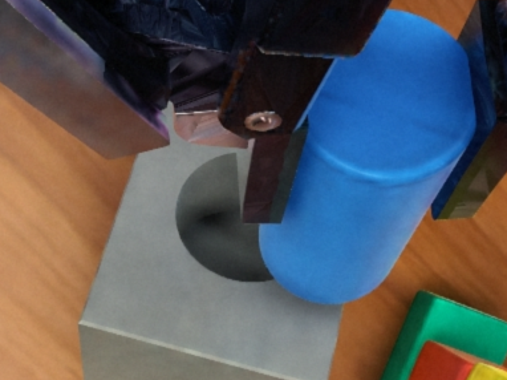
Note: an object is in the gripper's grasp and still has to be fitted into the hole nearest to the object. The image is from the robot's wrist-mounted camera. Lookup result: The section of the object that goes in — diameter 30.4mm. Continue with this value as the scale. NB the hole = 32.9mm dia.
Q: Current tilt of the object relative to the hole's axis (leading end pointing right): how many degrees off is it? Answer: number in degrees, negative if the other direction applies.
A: 1.0
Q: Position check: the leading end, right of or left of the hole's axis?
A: right
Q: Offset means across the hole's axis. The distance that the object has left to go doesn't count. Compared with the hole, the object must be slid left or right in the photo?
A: Left
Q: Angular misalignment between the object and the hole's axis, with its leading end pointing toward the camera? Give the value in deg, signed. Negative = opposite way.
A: -8.0
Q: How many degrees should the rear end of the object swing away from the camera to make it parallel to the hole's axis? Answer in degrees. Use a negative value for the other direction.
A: 8.0
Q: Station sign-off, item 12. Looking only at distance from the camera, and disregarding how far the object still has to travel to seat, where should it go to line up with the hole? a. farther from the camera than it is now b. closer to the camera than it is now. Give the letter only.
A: a
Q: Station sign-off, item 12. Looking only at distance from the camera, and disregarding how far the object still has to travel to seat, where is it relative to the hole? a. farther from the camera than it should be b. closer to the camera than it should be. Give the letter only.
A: b
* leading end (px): (327,238)
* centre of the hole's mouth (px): (249,214)
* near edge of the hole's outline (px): (226,277)
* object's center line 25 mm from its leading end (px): (347,189)
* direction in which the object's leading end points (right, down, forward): [-0.02, 0.30, 0.95]
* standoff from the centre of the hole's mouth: 3.6 mm
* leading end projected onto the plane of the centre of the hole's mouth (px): (324,246)
